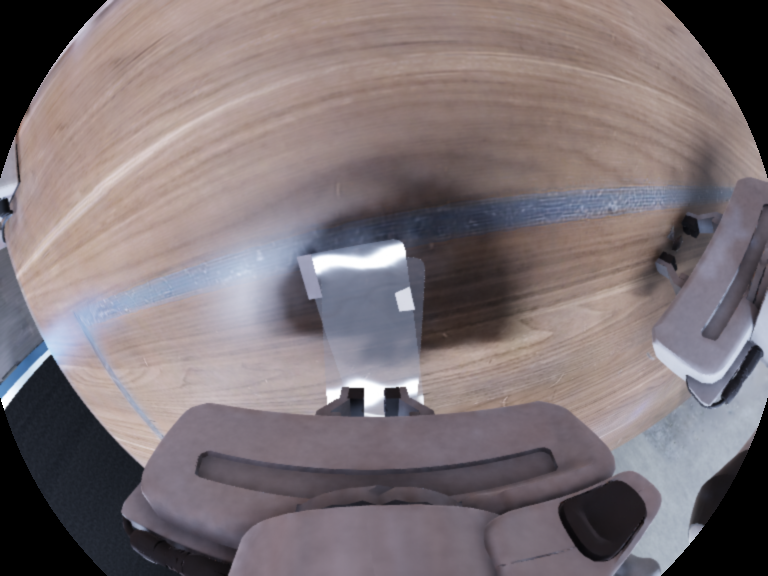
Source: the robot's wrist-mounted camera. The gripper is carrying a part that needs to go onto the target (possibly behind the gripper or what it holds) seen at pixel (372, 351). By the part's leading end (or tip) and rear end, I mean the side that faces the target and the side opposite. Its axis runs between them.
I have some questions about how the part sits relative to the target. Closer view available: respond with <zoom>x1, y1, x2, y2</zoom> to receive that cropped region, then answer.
<zoom>190, 236, 530, 576</zoom>
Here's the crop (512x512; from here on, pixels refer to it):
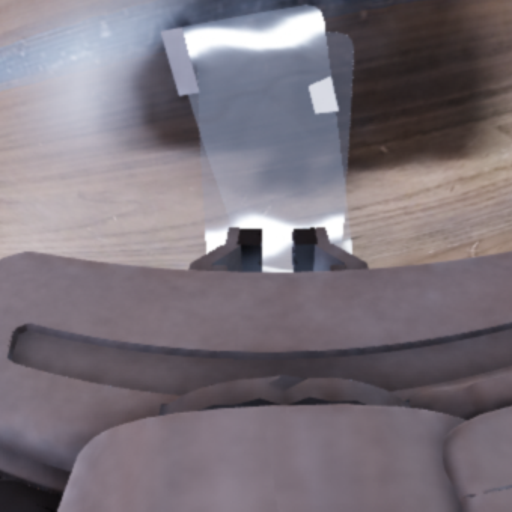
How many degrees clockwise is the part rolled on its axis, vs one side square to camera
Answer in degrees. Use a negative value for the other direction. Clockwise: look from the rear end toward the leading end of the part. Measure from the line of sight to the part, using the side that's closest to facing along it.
0.5
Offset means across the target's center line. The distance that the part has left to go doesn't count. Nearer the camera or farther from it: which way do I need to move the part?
Nearer the camera.
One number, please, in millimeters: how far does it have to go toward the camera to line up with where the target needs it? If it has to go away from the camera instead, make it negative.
+3.6 mm
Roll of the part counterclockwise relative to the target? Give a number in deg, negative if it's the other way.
-10.9
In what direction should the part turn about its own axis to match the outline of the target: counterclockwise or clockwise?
Counterclockwise
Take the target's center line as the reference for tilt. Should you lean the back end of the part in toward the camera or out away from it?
away
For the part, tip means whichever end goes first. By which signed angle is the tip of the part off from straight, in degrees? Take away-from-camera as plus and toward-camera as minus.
+14.9°
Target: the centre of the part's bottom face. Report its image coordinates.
(274, 212)
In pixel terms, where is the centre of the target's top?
(274, 173)
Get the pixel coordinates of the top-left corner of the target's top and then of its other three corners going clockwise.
(159, 30), (322, 1), (354, 264), (244, 278)
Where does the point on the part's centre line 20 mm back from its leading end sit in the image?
(274, 236)
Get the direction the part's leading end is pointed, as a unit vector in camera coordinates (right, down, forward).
[-0.04, -0.18, 0.98]
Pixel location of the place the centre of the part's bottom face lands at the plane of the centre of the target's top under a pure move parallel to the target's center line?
(274, 179)
